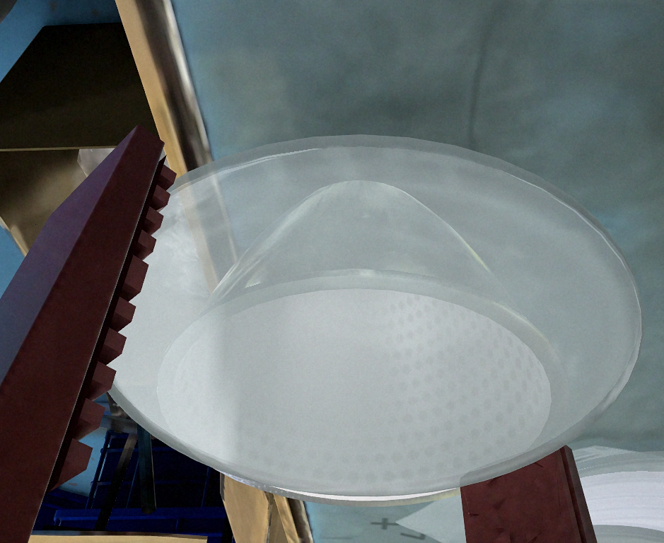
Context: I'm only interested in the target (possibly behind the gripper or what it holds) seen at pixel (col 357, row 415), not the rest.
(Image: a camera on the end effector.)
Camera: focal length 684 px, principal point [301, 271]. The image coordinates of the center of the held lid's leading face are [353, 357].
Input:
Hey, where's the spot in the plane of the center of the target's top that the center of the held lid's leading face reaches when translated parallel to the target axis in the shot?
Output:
[353, 332]
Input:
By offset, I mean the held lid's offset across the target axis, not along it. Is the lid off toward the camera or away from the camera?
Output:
toward the camera
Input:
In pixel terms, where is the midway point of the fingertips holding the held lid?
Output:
[350, 355]
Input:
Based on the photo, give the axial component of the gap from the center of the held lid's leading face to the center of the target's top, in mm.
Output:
5.3 mm
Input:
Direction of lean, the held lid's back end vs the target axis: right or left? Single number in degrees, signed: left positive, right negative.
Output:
0.1
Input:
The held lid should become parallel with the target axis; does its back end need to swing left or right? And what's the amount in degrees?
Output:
Right, 0.1 deg
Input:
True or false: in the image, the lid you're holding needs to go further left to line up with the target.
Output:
False
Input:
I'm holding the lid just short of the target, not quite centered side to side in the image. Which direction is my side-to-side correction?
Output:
Rightward.
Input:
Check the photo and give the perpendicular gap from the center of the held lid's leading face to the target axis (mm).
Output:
24.8 mm
